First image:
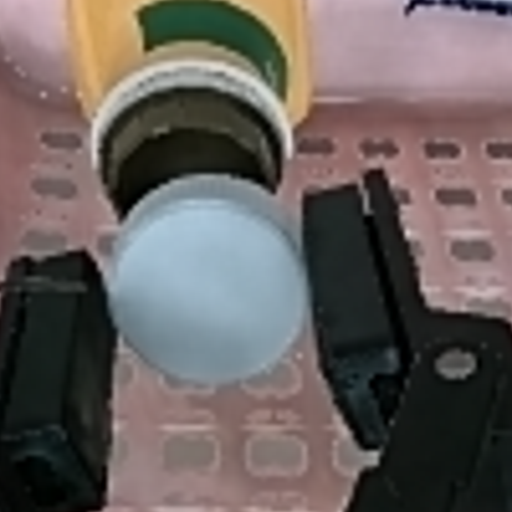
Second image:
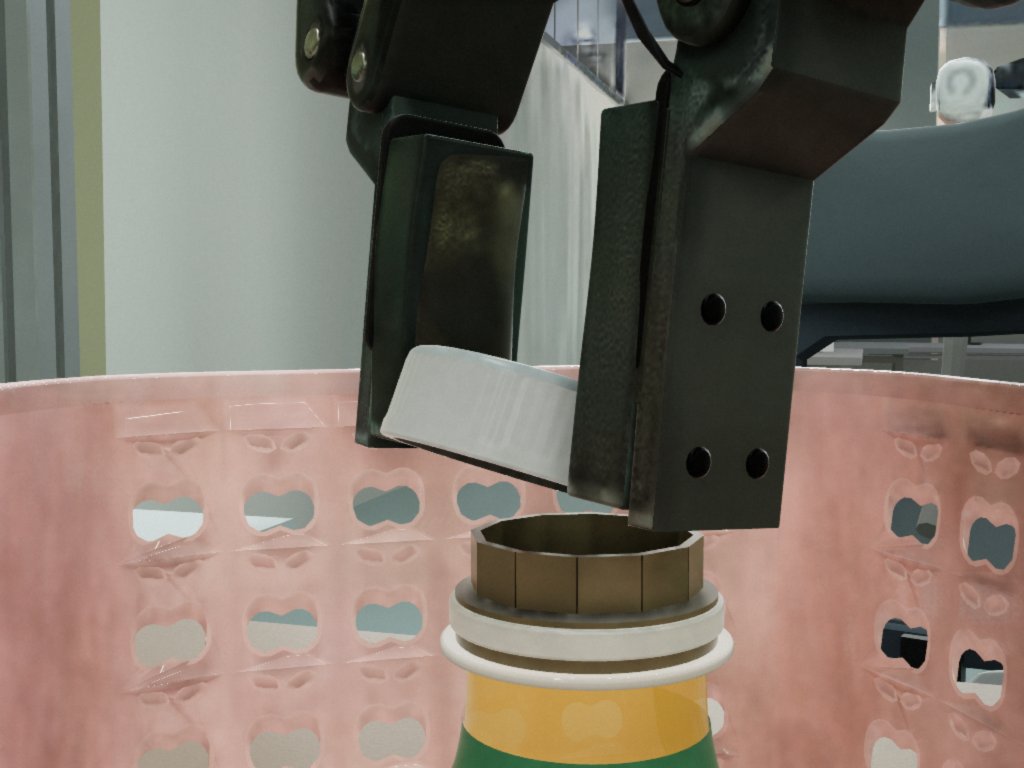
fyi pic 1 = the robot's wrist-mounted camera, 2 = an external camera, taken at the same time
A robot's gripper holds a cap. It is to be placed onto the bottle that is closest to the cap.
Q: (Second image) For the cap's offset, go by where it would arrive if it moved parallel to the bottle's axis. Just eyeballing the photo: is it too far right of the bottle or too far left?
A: It's too far left.
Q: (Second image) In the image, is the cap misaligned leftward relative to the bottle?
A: Yes
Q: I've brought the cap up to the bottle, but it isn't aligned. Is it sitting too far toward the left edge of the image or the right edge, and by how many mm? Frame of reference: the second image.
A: The left edge, 9.9 mm
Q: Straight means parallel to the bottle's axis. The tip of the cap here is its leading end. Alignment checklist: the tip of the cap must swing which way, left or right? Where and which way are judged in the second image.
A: right
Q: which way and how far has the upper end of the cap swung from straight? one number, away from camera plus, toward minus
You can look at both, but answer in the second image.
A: +11°
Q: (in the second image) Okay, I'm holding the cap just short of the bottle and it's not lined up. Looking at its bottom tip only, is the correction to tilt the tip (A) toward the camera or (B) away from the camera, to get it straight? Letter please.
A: B
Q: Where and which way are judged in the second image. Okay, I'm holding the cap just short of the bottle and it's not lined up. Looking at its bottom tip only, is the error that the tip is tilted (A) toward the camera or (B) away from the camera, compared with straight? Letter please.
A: A
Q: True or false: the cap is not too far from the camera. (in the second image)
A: True
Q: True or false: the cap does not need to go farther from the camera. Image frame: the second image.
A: False
